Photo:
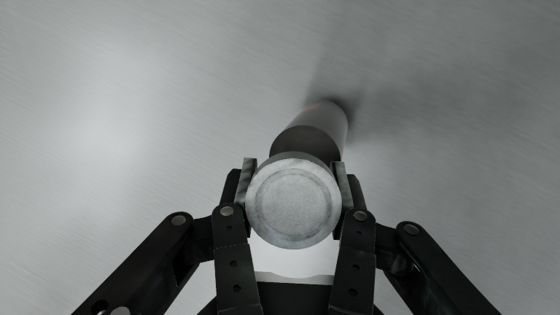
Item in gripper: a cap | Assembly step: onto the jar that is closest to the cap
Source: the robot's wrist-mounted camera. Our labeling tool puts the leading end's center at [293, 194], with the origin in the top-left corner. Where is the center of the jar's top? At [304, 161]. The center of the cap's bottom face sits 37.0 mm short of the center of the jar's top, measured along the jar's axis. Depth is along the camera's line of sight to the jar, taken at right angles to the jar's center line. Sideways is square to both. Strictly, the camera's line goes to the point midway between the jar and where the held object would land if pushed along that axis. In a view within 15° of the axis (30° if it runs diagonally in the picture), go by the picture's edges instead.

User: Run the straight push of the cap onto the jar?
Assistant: Not yet. Tilt the cap's back end 9 degrees left and 9 degrees away from the camera, pivoting on its leading end. Move the cap 2.3 mm left and 2.8 mm toward the camera. Then guide it straight on.
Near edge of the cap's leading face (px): [311, 154]
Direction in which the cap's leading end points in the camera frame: [0.03, -0.25, 0.97]
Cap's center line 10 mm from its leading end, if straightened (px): [288, 204]
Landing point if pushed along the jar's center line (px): [305, 167]
